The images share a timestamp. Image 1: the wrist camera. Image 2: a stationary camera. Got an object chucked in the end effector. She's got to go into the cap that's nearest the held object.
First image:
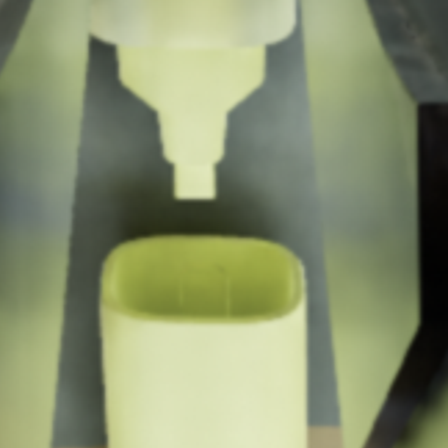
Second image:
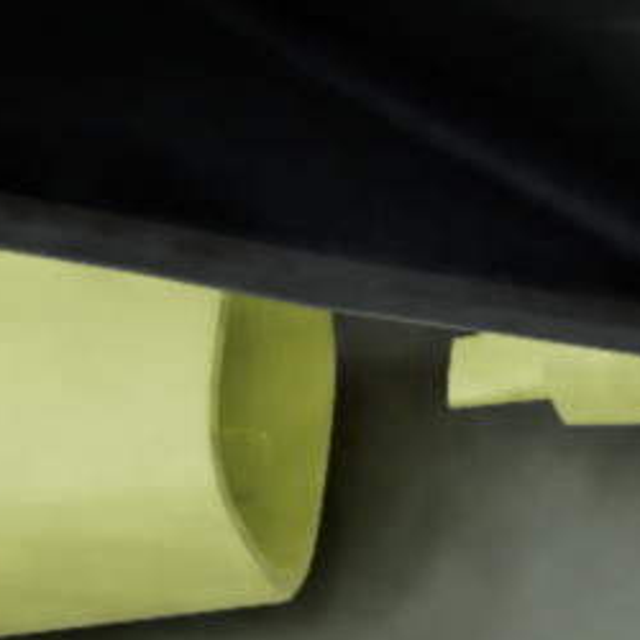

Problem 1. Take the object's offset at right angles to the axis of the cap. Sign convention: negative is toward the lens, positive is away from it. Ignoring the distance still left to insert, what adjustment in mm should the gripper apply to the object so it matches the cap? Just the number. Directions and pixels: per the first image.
-1.7

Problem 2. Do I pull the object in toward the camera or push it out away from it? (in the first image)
Pull it in toward the camera, 1.7 mm.

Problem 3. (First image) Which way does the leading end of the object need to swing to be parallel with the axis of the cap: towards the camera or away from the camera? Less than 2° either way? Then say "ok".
ok
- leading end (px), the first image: (194, 196)
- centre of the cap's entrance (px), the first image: (201, 277)
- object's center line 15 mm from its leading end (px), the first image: (191, 78)
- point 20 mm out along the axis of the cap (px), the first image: (196, 120)
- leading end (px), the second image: (453, 373)
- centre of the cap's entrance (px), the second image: (276, 385)
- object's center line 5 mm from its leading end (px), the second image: (541, 361)
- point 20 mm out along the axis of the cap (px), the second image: (633, 337)
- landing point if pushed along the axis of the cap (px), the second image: (288, 395)
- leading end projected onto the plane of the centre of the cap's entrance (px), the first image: (197, 268)
